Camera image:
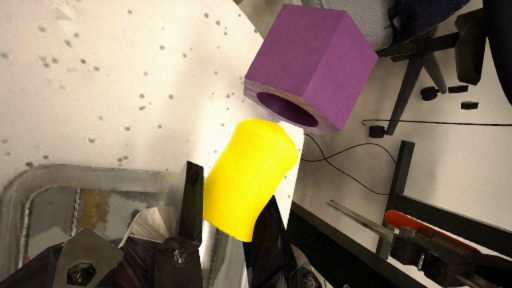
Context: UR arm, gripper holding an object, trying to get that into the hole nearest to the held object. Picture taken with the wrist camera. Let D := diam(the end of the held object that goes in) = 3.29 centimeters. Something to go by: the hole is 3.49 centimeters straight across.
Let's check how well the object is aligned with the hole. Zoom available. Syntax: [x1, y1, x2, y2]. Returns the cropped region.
[130, 38, 380, 288]
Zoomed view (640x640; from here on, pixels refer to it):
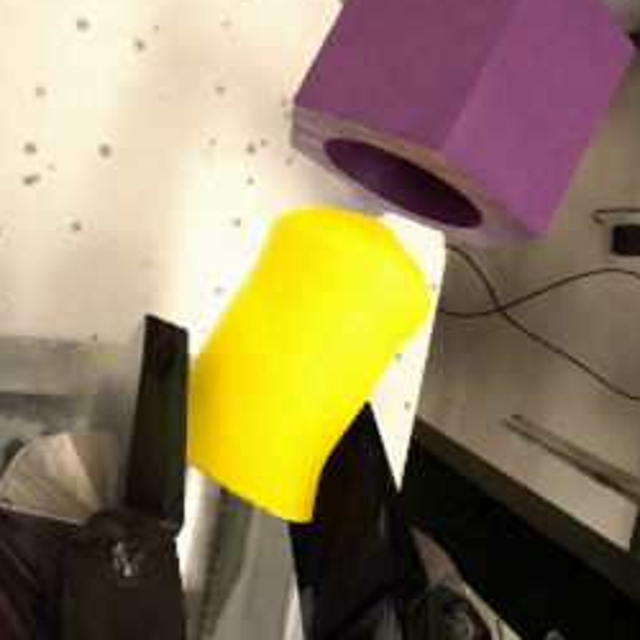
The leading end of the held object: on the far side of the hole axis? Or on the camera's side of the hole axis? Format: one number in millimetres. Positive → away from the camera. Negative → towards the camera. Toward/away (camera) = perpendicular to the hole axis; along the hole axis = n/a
-8.2
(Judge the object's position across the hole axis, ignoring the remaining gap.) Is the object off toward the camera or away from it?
toward
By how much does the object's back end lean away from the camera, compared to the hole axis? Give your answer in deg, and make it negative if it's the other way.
-7
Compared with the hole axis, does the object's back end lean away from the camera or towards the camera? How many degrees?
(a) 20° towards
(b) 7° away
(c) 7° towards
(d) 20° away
c
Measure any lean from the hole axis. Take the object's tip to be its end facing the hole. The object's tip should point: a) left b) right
a
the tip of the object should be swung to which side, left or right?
left
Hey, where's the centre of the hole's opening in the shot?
[400, 186]
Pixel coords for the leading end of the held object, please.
[376, 225]
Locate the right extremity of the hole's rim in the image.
[479, 226]
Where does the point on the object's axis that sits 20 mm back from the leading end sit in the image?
[318, 316]
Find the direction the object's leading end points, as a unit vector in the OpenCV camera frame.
[0.53, -0.82, 0.19]
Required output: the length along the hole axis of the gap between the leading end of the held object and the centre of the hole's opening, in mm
10.9
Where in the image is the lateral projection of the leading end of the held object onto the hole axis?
[376, 233]
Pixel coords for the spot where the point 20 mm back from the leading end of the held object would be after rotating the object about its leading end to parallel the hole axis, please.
[326, 322]
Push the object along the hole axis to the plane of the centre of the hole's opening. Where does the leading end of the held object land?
[403, 174]
